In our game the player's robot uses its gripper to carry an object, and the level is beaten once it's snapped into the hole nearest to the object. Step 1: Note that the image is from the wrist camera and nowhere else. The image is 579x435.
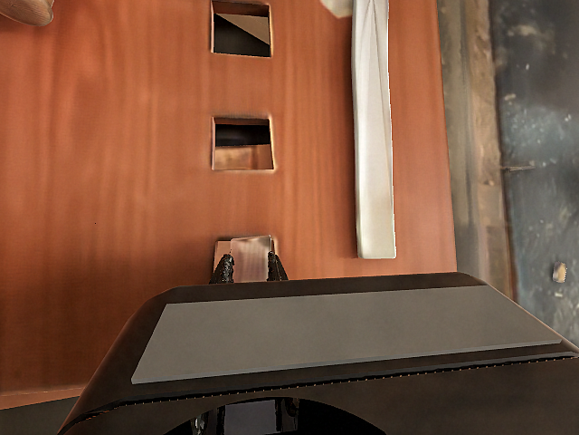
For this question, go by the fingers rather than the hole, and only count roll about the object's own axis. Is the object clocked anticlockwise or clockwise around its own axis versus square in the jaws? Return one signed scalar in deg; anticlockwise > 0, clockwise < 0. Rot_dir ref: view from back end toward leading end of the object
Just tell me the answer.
1
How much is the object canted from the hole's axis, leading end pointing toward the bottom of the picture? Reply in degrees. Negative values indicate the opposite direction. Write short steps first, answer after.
Leading end at (250, 265)
10 mm back along its center line: (250, 271)
If it were straight, that would be at (250, 267)
The difference has a component of 3.5 px toward the bottom of the picture
At about 1.99 px/mm, that's 3.5 / 1.99 = 1.8 mm
Its back end leans asin(1.8 / 10) = 10° that way, so its leading end points toward the top of the picture
Answer: -10
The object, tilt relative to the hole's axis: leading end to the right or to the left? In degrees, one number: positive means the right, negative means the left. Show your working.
Leading end at (250, 265)
10 mm back along its center line: (250, 271)
If it were straight, that would be at (250, 267)
The difference has a component of 0.3 px to the left
At about 1.98 px/mm, that's 0.3 / 1.98 = 0.2 mm
Its back end leans asin(0.2 / 10) = 1° that way, so its leading end points to the right
Answer: 1
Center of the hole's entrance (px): (244, 267)
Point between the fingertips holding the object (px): (250, 260)
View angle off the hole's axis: 7°
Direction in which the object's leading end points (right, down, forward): [-0.13, -0.11, 0.99]
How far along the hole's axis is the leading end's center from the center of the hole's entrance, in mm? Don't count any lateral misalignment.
Can't tell exactly when looking along the axis: roughly 0 to 11 mm. A look from the side would settle it.
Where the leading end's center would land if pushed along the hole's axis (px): (250, 264)
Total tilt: 10°
